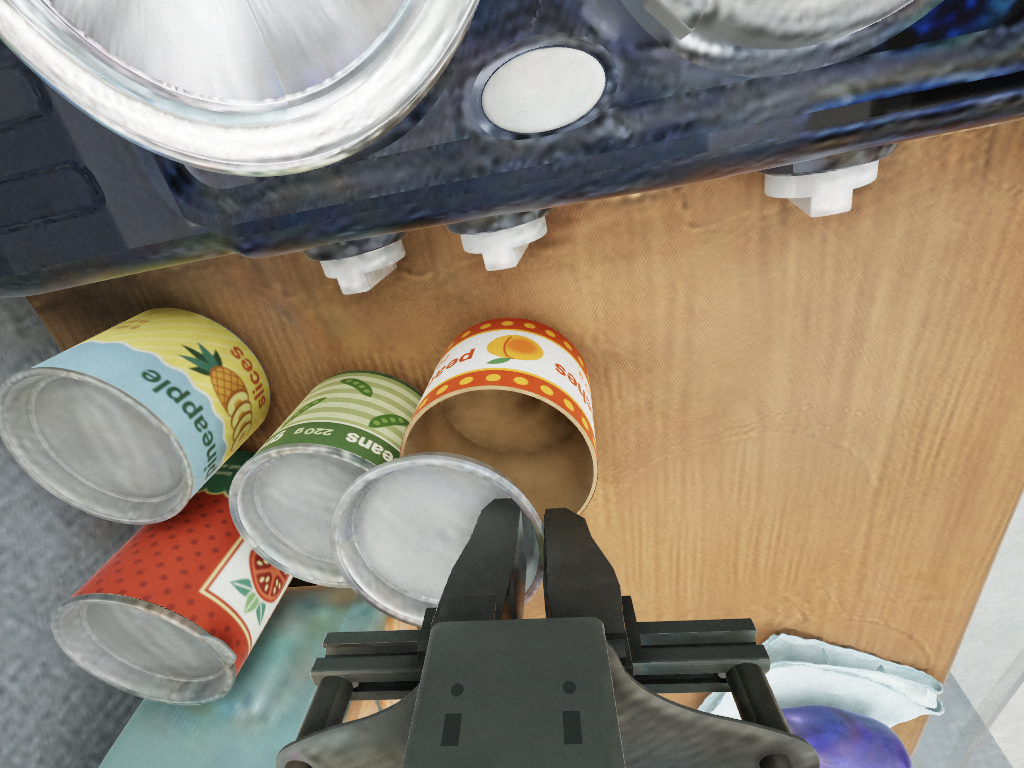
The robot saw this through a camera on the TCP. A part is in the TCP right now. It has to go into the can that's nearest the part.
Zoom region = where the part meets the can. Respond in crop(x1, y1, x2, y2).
crop(320, 278, 810, 768)
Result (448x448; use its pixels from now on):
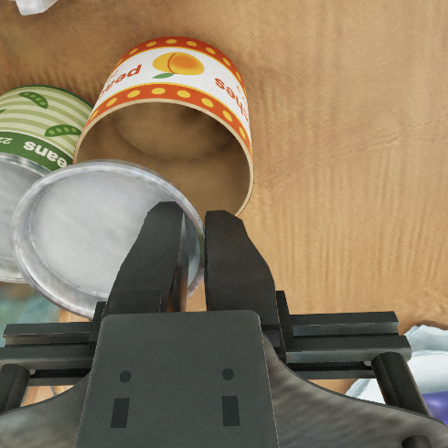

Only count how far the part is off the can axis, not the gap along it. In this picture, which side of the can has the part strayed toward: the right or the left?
It has strayed toward the left.

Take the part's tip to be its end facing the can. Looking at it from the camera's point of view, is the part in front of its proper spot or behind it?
behind

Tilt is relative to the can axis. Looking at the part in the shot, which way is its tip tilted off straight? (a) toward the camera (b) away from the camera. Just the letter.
b

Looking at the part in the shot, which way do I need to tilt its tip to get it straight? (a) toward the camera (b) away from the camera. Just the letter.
a
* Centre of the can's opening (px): (162, 176)
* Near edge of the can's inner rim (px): (181, 103)
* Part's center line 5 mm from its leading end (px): (110, 242)
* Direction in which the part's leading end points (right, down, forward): [0.06, -0.40, 0.92]
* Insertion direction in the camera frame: [0.09, -0.49, 0.87]

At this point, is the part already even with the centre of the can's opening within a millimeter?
No
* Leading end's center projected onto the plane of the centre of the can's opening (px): (121, 202)
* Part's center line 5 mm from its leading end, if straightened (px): (109, 243)
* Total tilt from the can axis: 6°
